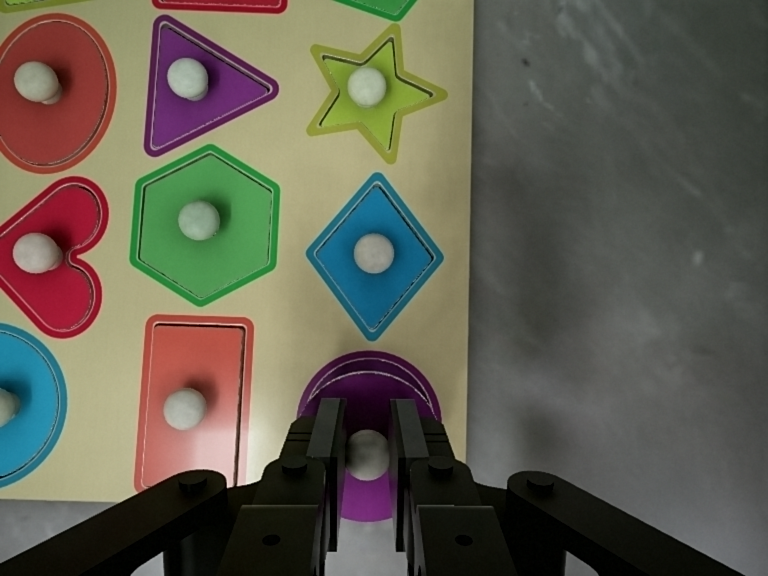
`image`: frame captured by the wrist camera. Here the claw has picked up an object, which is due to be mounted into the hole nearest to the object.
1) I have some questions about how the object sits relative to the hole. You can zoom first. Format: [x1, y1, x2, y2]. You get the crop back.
[270, 270, 540, 540]
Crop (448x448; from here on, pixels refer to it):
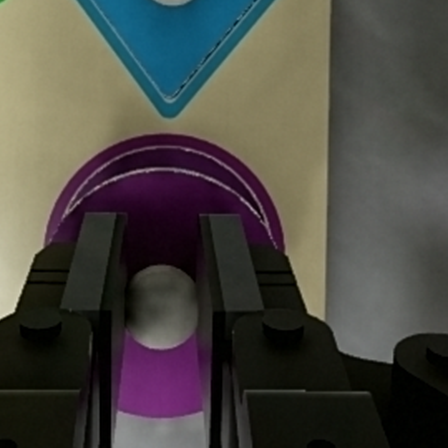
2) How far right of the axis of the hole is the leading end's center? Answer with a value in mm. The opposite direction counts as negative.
0
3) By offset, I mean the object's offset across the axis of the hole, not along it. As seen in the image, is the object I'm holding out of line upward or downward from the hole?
downward
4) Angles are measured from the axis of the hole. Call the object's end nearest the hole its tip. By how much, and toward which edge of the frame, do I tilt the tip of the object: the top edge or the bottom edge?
5° toward the bottom edge
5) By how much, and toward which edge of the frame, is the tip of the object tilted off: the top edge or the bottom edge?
5° toward the top edge
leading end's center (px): (162, 289)
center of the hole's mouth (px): (164, 255)
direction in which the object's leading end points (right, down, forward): [-0.02, 0.02, 1.00]
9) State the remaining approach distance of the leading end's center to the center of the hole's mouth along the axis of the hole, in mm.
Can't tell exactly from nearly end-on: roughly 16 to 36 mm. A side view would settle it.
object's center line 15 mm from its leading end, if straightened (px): (160, 305)
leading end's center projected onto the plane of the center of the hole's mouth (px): (163, 266)
